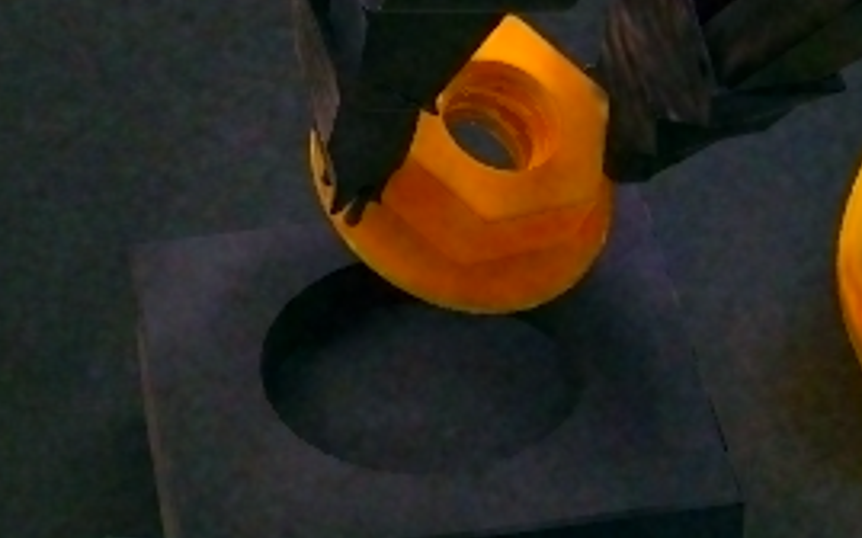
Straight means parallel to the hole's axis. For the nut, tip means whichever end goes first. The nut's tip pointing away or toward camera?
away
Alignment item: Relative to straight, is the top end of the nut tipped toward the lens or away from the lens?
The top end is tipped 19° toward the lens.
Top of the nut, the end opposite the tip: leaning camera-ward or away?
Camera-ward
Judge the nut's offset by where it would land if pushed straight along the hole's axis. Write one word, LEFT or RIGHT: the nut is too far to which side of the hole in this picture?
RIGHT
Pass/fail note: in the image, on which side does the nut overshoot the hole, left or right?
Right
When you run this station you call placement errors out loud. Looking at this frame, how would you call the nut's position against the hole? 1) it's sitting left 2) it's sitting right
2
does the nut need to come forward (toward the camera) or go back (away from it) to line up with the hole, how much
forward, 13.3 mm
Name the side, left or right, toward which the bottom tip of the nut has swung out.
left
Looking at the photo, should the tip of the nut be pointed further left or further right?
It should be pointed further right.
